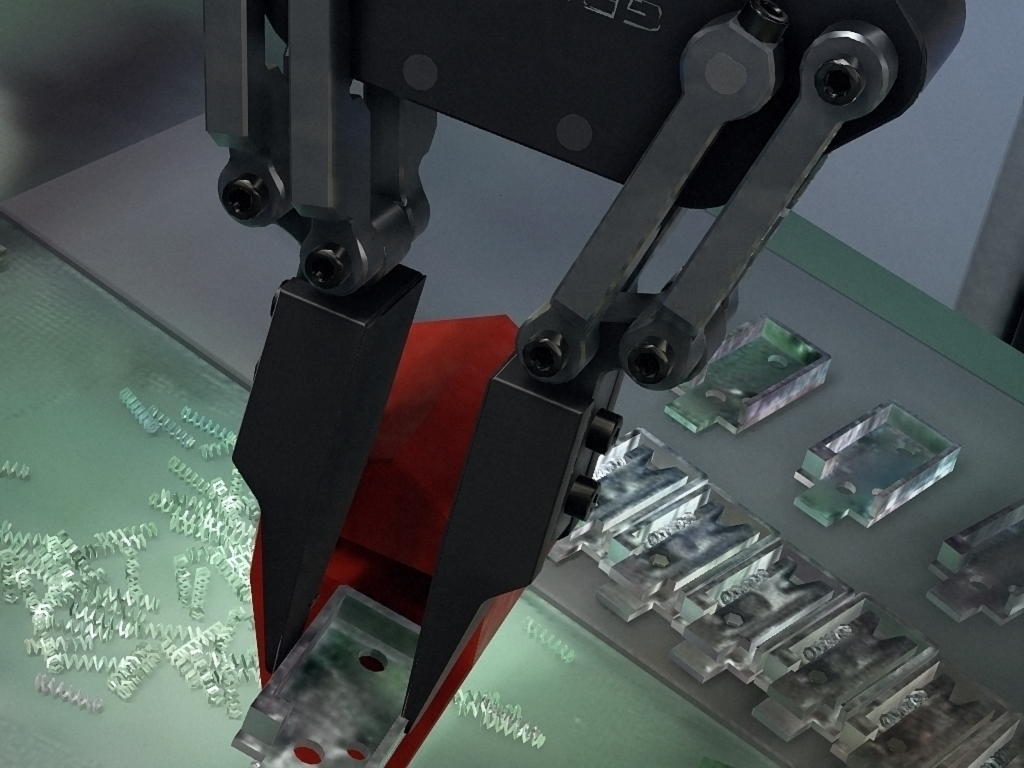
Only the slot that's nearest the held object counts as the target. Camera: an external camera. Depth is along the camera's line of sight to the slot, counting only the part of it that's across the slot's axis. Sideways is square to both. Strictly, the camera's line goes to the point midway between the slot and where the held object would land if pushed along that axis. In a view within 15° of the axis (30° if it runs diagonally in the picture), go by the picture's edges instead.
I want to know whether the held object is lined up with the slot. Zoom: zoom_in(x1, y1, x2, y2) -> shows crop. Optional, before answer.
zoom_in(160, 338, 590, 768)
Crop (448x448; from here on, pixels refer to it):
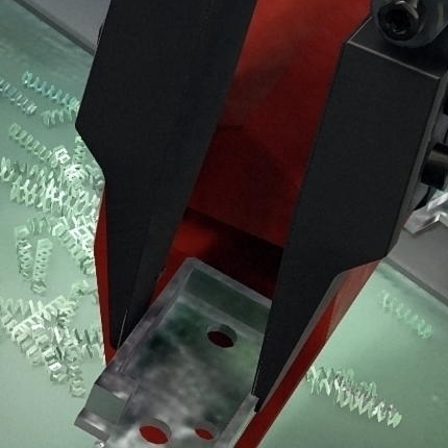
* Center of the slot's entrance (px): (217, 243)
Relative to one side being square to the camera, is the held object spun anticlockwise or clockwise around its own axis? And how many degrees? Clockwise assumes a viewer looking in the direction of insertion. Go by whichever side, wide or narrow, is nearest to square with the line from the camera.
Anticlockwise, 8°
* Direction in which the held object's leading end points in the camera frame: [0.37, -0.50, 0.78]
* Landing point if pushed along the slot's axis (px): (256, 284)
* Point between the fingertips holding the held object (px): (194, 382)
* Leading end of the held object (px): (242, 303)
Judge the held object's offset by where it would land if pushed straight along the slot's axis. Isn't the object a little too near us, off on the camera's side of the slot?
No
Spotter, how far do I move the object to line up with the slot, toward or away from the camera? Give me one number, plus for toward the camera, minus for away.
+1.9 mm
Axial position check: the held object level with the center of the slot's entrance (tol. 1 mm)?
No
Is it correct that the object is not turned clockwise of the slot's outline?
No
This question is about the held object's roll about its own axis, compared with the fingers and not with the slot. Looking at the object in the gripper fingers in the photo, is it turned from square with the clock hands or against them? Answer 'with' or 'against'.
with
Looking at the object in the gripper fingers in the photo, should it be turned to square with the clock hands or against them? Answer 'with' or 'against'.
against
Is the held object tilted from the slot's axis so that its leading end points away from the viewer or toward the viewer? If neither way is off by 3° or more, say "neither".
neither
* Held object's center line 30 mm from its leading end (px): (147, 439)
